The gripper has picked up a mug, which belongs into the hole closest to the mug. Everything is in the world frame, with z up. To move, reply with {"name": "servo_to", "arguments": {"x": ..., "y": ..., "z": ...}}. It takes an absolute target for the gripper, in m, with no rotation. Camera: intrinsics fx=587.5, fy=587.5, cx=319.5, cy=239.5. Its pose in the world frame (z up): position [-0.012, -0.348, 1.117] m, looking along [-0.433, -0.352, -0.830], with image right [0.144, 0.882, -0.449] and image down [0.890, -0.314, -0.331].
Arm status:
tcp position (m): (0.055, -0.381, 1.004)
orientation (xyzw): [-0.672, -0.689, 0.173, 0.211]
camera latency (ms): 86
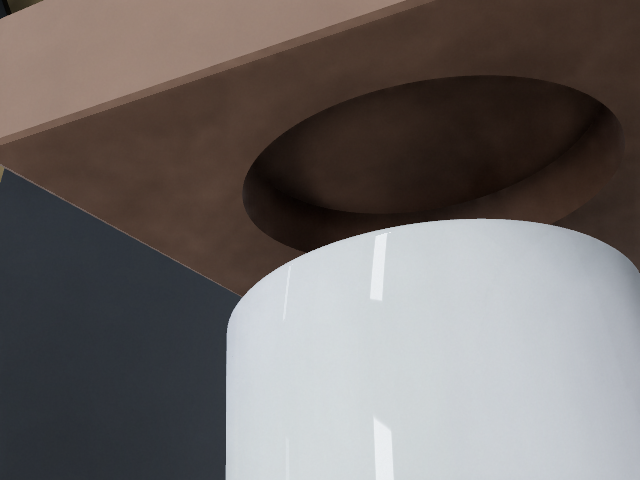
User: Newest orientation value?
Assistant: [-0.672, -0.689, 0.173, 0.211]
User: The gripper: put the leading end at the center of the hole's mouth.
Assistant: {"name": "servo_to", "arguments": {"x": 0.023, "y": -0.374, "z": 1.003}}
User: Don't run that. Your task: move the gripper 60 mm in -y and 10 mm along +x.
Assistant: {"name": "servo_to", "arguments": {"x": 0.065, "y": -0.441, "z": 1.004}}
